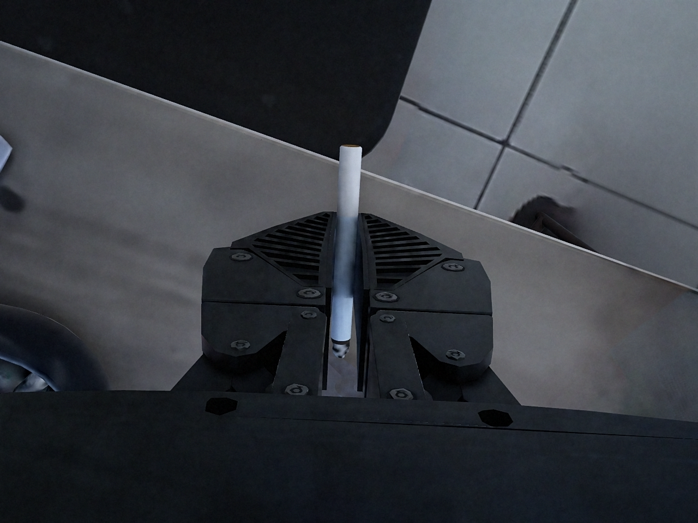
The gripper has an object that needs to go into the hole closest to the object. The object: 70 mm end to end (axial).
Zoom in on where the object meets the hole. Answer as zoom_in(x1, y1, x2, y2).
zoom_in(280, 250, 430, 400)
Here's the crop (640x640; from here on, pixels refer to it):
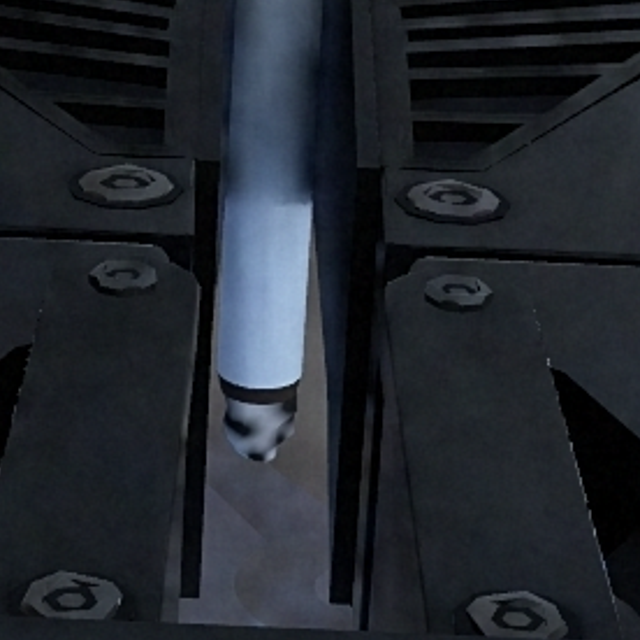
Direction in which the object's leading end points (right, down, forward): [-0.05, 0.95, 0.31]
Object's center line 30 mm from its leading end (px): (274, 94)
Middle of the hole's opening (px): (381, 588)
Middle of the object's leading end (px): (255, 455)
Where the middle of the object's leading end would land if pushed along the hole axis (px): (249, 564)
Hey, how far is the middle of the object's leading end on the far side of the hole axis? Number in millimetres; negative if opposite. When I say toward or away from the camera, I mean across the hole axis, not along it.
2.9
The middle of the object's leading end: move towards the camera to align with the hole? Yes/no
Yes
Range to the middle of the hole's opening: 20.2 cm
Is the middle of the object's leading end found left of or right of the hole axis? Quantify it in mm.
Left, 10.5 mm
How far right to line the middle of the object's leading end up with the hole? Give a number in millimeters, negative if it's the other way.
10.5
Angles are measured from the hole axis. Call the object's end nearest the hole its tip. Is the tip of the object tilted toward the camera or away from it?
away
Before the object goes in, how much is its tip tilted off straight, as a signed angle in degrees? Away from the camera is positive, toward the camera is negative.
+4°
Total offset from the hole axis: 10.9 mm
